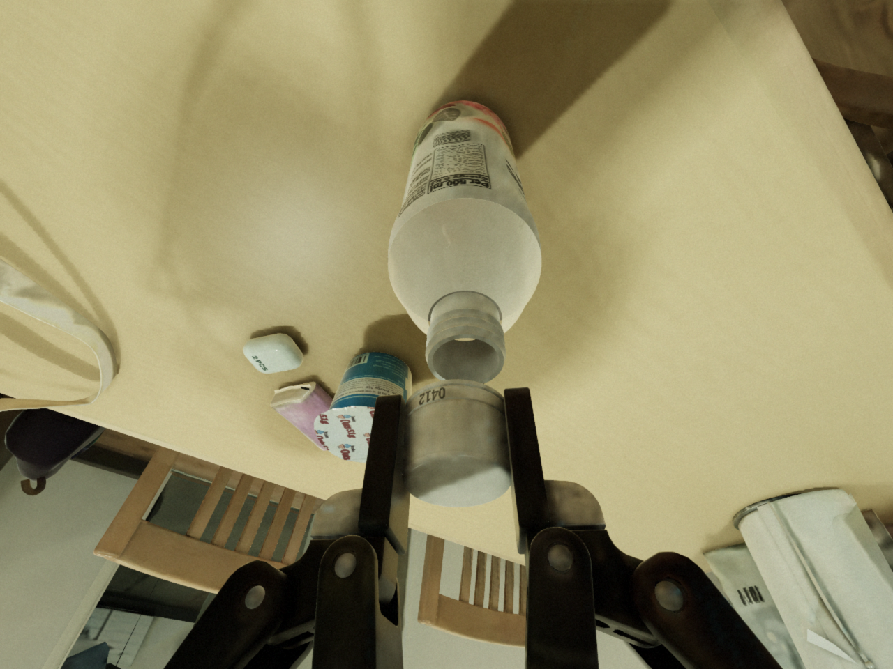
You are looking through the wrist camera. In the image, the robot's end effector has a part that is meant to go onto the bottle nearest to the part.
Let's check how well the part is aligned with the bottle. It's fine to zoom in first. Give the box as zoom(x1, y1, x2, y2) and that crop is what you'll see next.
zoom(360, 260, 630, 530)
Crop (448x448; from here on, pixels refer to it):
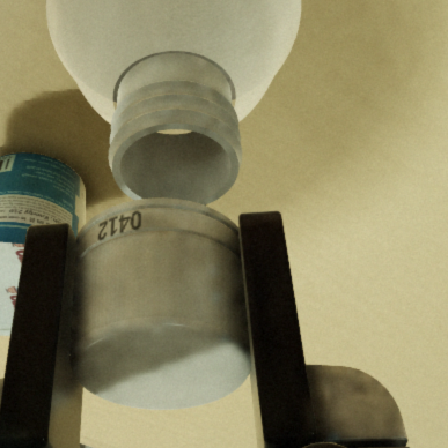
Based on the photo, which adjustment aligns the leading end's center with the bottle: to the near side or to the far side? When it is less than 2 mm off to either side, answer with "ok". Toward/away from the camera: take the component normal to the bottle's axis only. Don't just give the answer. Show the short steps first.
Leading end at (160, 253), bottle at (175, 169)
Gap along the axis ≈ 15.2 mm
Pushed straight on, it lands at (160, 192)
Its miss has a component of 22.5 px to the far side
Scale that way ≈ 3.36 px/mm
Offset = 22.5 / 3.36 = 6.7 mm
Final answer: near side
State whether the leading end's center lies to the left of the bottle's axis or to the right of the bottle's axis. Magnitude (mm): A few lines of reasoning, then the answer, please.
Leading end at (160, 253), bottle at (175, 169)
Gap along the axis ≈ 15.2 mm
Pushed straight on, it lands at (160, 192)
Its miss has a component of 14.9 px left
Scale that way ≈ 4.99 px/mm
Offset = 14.9 / 4.99 = 3.0 mm
Final answer: left, 3.0 mm
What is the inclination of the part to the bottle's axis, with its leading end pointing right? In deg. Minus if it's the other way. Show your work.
Leading end at (160, 253)
20 mm back along its center line: (160, 353)
If it were straight, that would be at (159, 353)
The difference has a component of 0.9 px right
At about 6.08 px/mm, that's 0.9 / 6.08 = 0.1 mm
Its rear end leans asin(0.1 / 20) = 0° that way
Final answer: 0
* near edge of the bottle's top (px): (175, 122)
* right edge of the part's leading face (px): (247, 253)
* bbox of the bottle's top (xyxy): [111, 123, 239, 210]
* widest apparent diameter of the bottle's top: 127 px
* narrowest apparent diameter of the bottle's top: 87 px
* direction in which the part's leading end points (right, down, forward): [0.02, -0.68, 0.73]
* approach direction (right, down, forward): [0.02, -0.68, 0.73]
